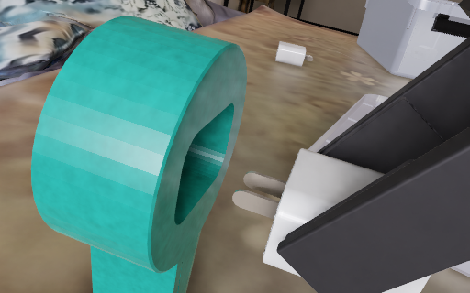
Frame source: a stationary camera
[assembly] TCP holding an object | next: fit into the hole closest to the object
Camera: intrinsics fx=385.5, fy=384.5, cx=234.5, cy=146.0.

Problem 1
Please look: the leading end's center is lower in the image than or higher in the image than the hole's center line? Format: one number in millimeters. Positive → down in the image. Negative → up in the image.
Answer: 4.9
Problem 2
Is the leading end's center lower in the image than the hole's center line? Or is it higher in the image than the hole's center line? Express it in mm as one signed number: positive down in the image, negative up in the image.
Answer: 4.9
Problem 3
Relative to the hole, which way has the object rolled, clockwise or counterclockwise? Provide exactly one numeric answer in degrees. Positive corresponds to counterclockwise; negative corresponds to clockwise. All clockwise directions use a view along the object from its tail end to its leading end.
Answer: 2
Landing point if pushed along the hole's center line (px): [204, 173]
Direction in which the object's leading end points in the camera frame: [-0.93, -0.30, 0.19]
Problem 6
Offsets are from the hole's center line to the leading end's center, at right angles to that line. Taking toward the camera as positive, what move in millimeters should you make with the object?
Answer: 2.4 mm
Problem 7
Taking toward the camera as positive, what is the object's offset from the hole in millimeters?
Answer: -2.4 mm
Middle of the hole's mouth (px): [207, 159]
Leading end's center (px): [238, 185]
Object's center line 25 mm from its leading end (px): [309, 209]
